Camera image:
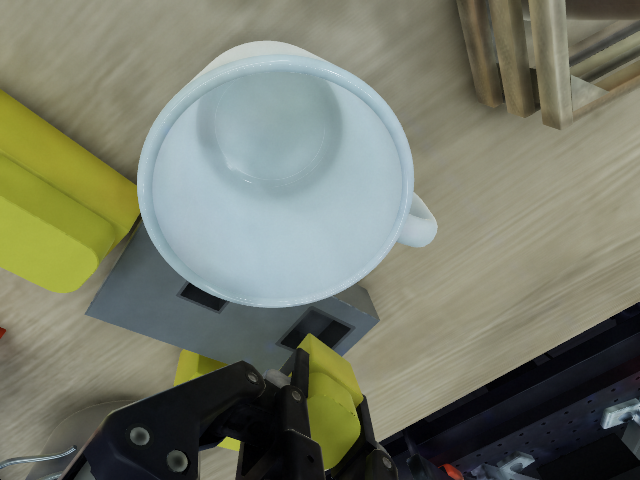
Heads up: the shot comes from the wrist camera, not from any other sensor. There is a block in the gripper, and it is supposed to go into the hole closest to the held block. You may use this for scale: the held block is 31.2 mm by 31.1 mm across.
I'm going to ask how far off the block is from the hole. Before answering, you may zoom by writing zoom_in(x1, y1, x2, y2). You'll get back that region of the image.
zoom_in(200, 210, 460, 470)
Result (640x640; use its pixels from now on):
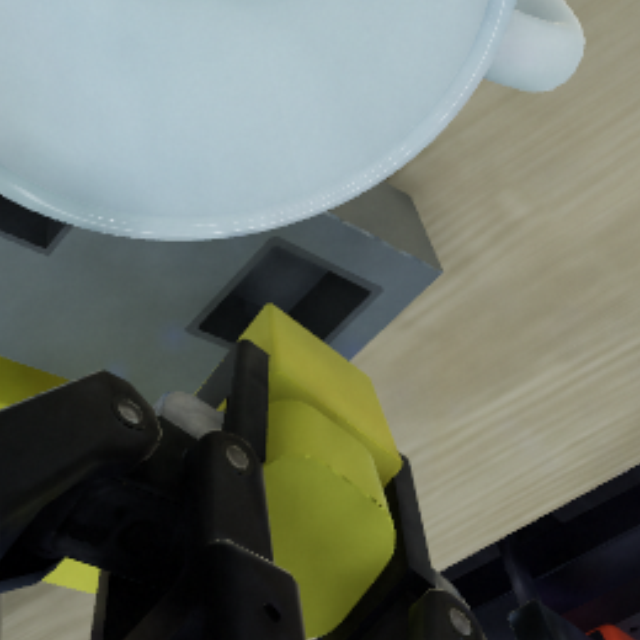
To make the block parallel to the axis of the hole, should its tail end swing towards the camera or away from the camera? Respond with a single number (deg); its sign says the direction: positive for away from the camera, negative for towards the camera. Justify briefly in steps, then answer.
If it were straight, the block would be seen about 53° from end-on
It's seen about 24° from end-on
Its tail end leans 53 - 24 = 29° towards the camera, so its leading end points away from the camera
Final answer: +29
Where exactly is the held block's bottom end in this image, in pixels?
(279, 392)
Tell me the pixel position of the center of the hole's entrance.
(285, 310)
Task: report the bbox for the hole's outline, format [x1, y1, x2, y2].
[195, 244, 373, 368]
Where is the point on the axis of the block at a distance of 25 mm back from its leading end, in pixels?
(286, 446)
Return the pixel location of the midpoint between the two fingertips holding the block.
(298, 429)
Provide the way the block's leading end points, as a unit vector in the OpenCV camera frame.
[-0.08, -0.07, 0.99]
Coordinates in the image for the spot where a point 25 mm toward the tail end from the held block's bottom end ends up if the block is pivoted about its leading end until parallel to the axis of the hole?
(297, 493)
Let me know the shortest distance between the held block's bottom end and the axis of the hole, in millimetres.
5.4
